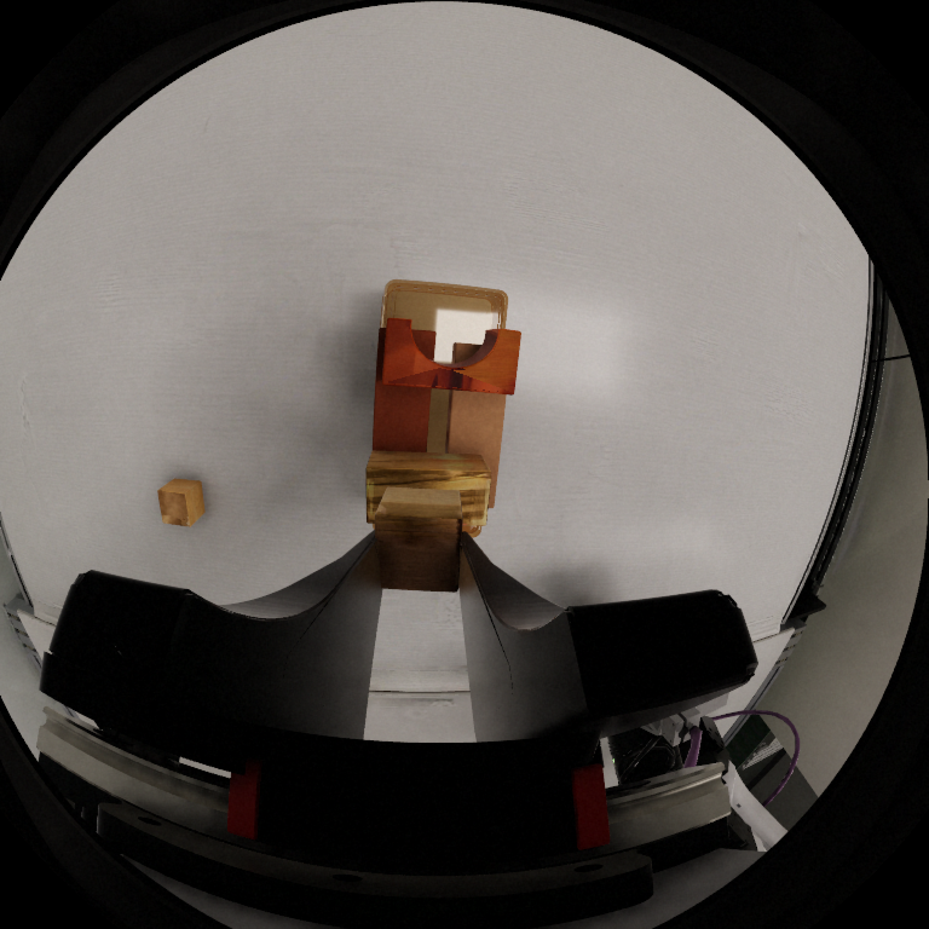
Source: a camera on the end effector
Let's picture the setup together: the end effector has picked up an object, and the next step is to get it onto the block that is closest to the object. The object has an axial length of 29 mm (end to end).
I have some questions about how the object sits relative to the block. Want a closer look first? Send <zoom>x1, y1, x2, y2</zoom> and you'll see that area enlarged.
<zoom>280, 350, 580, 650</zoom>
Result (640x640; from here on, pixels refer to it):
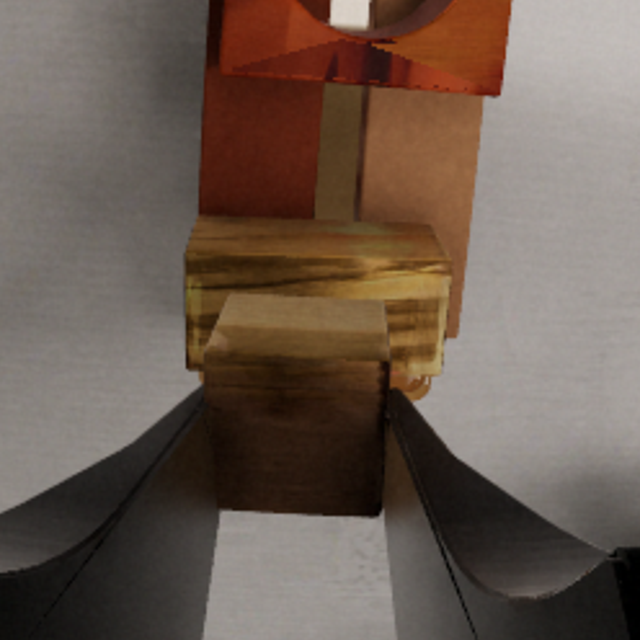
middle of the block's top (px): (317, 318)
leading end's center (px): (304, 367)
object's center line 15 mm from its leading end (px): (299, 402)
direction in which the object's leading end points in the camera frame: [-0.05, -0.26, 0.96]
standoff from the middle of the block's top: 29.4 mm
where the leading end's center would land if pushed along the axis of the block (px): (300, 309)
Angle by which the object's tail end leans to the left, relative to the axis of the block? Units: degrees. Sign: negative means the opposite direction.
5
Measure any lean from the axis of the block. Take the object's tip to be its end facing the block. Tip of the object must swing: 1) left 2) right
1
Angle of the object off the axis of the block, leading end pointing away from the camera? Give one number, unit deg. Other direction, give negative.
3
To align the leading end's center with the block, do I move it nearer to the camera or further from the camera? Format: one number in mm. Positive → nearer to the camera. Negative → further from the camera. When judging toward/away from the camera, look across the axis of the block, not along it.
-2.5
